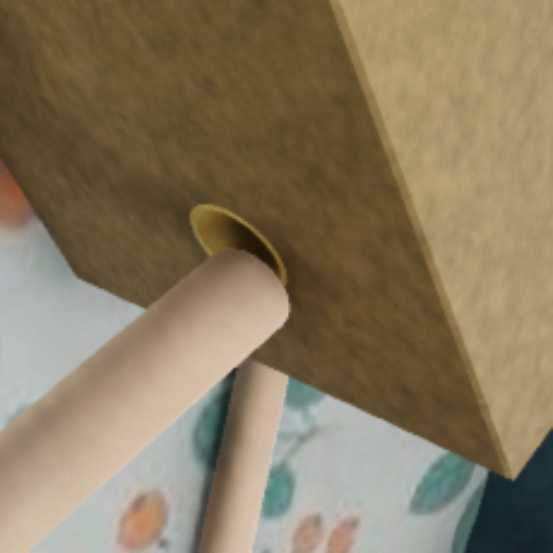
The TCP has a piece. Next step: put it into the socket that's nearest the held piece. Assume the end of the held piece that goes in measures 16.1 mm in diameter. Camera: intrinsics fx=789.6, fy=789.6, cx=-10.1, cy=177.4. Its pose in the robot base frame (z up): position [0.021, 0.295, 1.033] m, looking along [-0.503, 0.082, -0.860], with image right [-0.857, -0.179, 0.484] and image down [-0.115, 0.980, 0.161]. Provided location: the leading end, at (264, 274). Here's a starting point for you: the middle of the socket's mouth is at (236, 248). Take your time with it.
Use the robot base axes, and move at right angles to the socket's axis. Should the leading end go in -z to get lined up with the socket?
Yes
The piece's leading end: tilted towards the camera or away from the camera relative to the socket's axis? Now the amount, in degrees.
Away, 1°
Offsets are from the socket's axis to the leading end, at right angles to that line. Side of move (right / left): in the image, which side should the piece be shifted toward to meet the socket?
Left
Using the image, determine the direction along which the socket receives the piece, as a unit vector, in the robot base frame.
[-0.69, -0.72, 0.00]
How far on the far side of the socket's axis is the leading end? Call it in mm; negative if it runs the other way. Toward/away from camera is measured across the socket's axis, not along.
-4
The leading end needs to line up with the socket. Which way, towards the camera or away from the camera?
Away
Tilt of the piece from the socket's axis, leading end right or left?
Right
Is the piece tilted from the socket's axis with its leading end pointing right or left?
Right
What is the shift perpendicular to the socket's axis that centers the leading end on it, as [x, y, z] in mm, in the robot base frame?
[1.5, -1.5, -7.1]
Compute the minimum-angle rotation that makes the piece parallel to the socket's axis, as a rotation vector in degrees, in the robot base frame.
[2, -2, 4]
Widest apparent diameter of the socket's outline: 105 px
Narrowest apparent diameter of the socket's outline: 44 px
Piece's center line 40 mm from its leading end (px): (91, 422)
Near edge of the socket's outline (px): (251, 230)
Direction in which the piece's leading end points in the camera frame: [0.78, -0.56, 0.27]
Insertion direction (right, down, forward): [0.72, -0.63, 0.29]
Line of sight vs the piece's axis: 64°
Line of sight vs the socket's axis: 64°
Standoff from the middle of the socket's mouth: 2 mm
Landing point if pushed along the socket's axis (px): (271, 266)
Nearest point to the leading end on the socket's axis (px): (229, 256)
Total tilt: 6°
